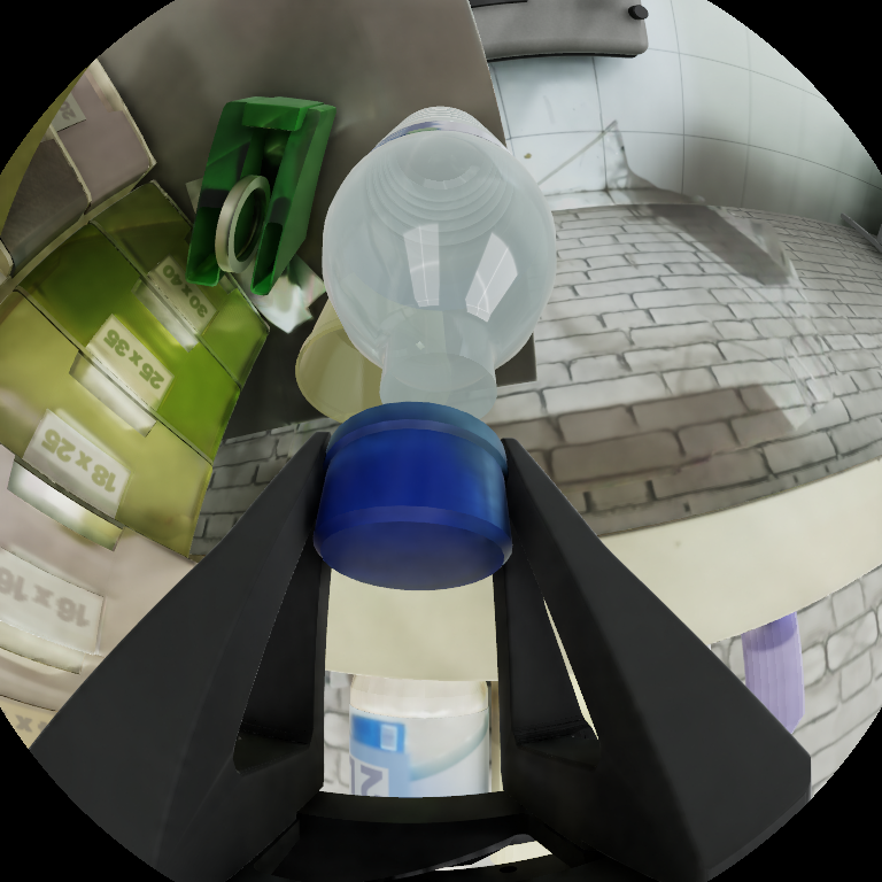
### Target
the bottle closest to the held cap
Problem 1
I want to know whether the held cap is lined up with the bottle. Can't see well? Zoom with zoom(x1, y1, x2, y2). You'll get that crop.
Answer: zoom(220, 300, 600, 680)
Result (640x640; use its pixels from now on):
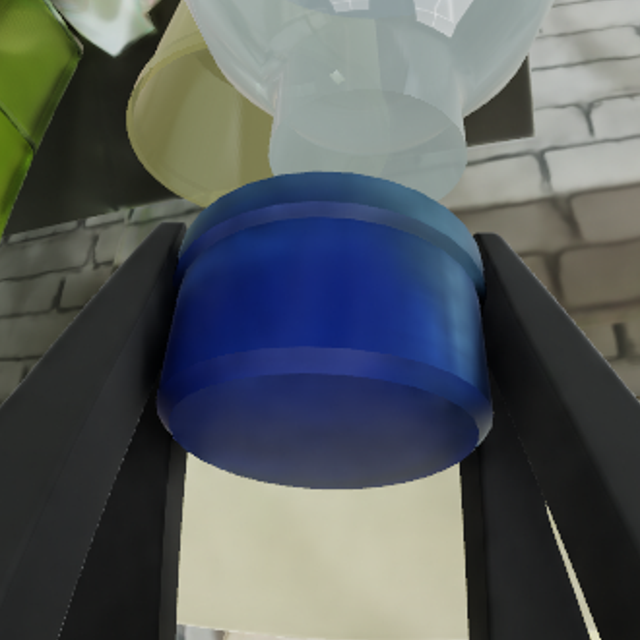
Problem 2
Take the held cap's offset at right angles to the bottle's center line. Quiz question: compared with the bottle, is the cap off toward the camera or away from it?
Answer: Away from it
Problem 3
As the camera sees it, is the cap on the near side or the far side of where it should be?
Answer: the far side
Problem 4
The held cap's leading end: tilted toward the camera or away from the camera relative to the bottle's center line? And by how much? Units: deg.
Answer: away, 8 deg
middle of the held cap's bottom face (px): [330, 283]
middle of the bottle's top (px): [368, 162]
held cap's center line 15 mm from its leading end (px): [325, 400]
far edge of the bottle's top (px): [364, 220]
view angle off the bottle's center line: 49 deg
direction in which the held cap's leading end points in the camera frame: [-0.01, -0.75, 0.66]
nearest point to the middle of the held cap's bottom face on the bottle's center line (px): [367, 278]
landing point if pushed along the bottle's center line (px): [335, 169]
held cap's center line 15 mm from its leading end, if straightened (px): [325, 407]
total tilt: 8 deg
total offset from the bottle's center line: 4.6 mm
